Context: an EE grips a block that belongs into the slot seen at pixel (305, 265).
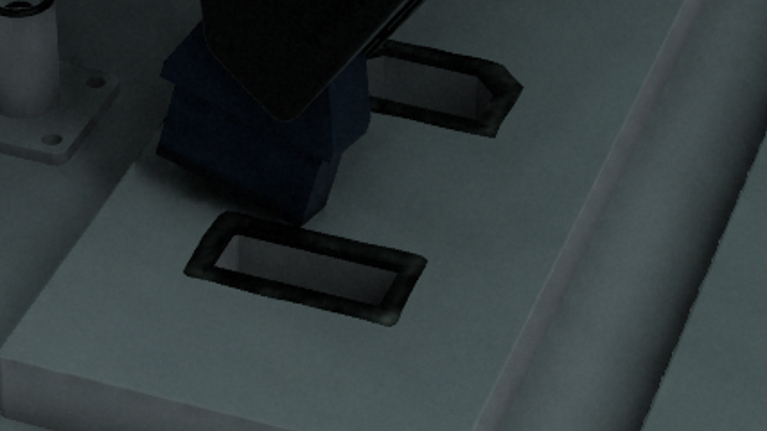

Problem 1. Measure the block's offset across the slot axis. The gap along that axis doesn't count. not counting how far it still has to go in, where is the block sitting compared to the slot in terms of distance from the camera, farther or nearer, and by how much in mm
farther, 10.9 mm
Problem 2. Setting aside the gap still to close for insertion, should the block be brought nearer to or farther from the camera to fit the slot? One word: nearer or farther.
nearer
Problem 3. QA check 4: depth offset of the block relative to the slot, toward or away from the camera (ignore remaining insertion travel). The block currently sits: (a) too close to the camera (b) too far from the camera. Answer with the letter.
b
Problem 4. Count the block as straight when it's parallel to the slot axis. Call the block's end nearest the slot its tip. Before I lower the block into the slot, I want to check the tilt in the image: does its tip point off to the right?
No
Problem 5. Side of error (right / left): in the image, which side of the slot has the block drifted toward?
Left
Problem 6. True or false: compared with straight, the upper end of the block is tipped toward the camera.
False
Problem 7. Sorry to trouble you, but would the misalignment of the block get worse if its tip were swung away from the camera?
No
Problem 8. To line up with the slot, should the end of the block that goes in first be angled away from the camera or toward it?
away
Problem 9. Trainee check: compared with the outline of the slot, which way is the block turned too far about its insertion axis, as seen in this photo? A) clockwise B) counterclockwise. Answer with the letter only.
A
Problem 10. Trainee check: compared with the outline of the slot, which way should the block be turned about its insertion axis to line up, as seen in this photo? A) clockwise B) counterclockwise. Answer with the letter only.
B
